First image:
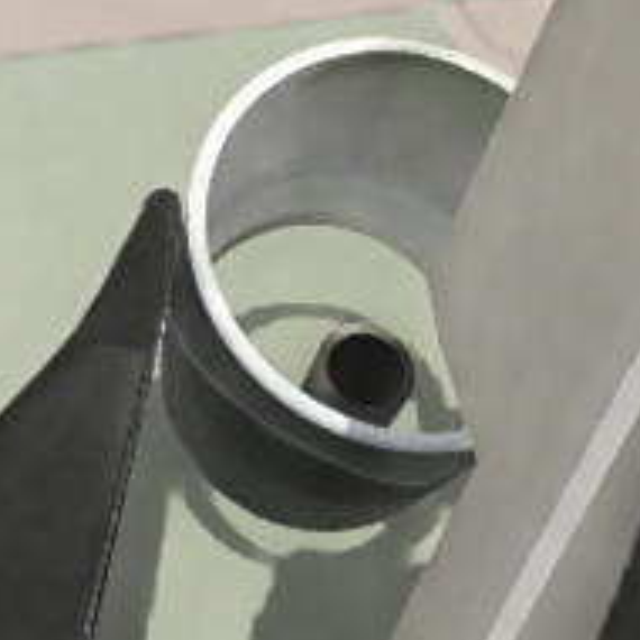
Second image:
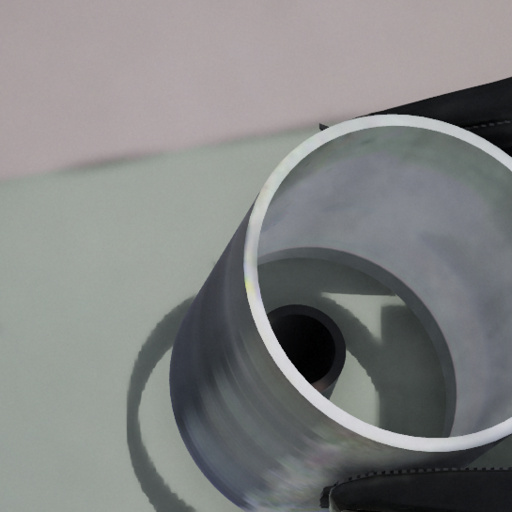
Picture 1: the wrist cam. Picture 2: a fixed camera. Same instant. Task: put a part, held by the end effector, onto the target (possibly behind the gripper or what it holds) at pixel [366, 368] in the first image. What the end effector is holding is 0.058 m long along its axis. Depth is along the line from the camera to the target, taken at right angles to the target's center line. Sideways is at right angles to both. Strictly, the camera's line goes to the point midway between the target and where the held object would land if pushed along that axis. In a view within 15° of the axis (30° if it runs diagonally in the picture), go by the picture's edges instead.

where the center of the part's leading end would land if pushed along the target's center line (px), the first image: [315, 376]
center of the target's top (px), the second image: [297, 349]
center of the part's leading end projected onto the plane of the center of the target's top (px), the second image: [311, 396]

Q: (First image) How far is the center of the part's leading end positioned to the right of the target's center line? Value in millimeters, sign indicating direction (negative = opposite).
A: -7

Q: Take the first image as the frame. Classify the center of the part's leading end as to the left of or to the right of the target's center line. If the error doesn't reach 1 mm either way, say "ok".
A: left
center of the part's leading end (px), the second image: [315, 386]
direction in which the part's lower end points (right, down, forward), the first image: [-0.21, 0.48, 0.85]
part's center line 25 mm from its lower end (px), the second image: [355, 344]
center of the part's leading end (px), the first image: [321, 362]
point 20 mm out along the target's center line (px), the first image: [396, 316]
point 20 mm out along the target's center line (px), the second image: [311, 311]

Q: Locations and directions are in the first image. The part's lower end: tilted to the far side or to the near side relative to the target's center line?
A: far side

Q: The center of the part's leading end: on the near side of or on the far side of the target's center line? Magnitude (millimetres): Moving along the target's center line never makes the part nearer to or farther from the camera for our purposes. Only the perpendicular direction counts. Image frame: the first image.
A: 6 mm to the near side
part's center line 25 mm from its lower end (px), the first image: [353, 313]
